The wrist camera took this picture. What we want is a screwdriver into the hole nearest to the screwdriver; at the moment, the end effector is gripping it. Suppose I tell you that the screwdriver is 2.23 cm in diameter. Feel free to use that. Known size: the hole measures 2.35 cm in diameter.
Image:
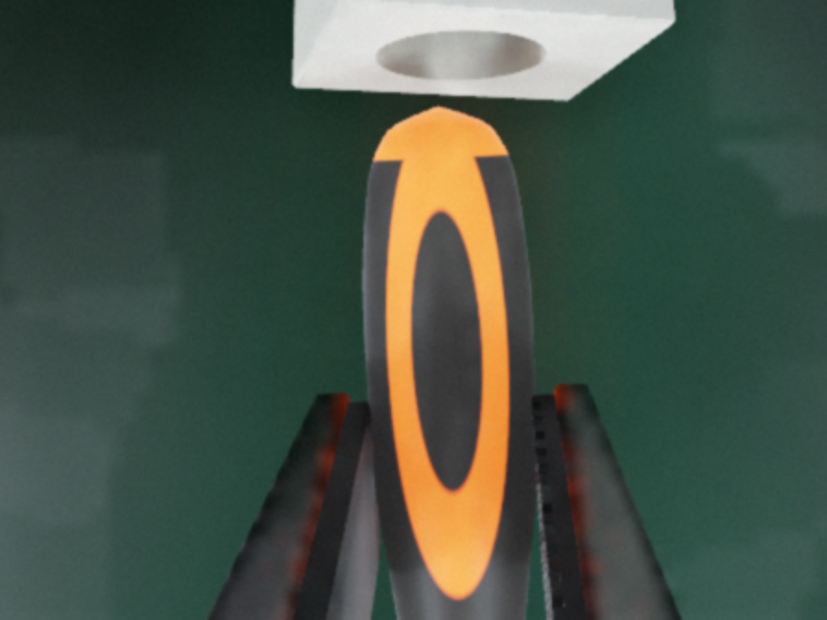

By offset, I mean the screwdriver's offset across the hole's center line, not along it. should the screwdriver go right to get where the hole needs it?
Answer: yes
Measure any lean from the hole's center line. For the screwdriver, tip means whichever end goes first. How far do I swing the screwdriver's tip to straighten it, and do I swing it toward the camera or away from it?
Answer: 12°, away from the camera
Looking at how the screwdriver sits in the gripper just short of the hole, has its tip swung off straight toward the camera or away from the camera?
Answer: Its tip has swung 12° toward the camera.
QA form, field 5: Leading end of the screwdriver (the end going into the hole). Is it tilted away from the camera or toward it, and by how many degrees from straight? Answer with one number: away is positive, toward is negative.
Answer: -12°
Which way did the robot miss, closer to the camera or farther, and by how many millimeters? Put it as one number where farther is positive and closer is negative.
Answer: +2.8 mm
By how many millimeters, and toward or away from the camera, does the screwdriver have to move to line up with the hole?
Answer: 2.8 mm toward the camera.
